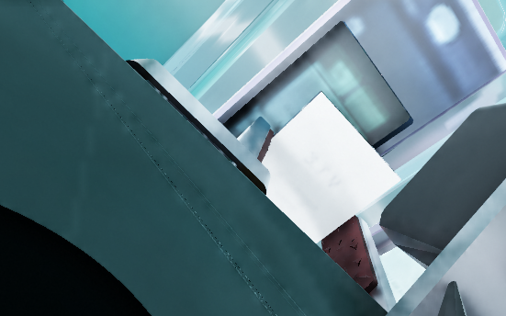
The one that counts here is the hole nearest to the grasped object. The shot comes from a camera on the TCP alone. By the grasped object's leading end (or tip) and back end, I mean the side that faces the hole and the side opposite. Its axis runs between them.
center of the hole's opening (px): x=300, y=135
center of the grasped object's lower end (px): x=291, y=193
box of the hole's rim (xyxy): [194, 17, 416, 223]
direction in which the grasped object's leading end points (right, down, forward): [0.12, -0.37, 0.92]
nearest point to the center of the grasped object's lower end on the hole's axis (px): x=299, y=140
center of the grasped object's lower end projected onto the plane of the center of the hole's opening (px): x=291, y=186

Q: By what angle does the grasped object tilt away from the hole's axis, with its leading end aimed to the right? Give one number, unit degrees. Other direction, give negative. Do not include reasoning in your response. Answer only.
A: +1

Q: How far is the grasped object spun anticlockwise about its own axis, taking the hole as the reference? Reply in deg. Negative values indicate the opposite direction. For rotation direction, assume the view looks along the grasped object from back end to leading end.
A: +4

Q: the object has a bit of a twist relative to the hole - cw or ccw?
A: ccw

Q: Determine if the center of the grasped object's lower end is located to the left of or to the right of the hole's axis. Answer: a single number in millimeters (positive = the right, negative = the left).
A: -2.4

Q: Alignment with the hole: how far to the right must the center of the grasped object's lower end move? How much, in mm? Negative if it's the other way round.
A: +2.4

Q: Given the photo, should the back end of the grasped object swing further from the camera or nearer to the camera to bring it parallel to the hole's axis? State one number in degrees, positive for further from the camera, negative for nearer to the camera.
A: +4

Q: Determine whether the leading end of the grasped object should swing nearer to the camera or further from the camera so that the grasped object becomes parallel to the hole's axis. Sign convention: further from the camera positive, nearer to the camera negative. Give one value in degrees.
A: -4

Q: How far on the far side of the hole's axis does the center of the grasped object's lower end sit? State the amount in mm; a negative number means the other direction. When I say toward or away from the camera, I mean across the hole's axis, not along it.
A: +21.0

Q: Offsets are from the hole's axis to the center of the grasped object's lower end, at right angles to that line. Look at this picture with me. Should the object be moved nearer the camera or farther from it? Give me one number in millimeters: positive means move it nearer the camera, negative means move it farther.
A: +21.0 mm
